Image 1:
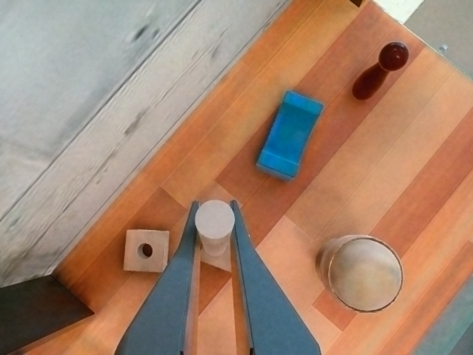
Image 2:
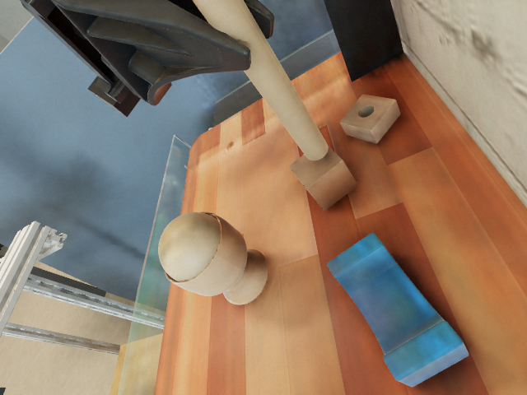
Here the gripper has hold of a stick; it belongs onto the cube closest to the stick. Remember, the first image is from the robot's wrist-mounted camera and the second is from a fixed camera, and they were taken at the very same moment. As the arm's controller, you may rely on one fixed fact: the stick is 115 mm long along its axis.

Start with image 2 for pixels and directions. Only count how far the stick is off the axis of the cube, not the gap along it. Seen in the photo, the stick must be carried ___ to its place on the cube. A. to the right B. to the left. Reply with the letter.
B

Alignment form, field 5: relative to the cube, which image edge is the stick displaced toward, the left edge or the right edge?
Right edge
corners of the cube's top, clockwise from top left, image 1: (211, 221), (250, 235), (236, 274), (196, 259)
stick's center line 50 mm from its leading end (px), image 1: (214, 235)
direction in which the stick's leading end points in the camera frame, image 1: [-0.04, 0.27, 0.96]
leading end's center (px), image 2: (316, 150)
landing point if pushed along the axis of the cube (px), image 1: (215, 244)
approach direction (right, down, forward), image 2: [0.54, 0.51, 0.67]
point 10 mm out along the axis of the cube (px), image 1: (222, 248)
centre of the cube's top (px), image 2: (314, 163)
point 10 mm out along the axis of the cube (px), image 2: (307, 154)
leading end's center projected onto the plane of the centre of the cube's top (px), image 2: (321, 157)
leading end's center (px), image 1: (215, 244)
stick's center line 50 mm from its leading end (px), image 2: (285, 99)

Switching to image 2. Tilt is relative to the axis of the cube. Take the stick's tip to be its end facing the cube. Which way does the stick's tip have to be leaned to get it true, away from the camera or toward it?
Toward

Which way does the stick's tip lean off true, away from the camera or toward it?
Away

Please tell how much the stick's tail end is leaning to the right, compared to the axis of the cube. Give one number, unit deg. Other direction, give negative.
+1
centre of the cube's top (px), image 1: (223, 247)
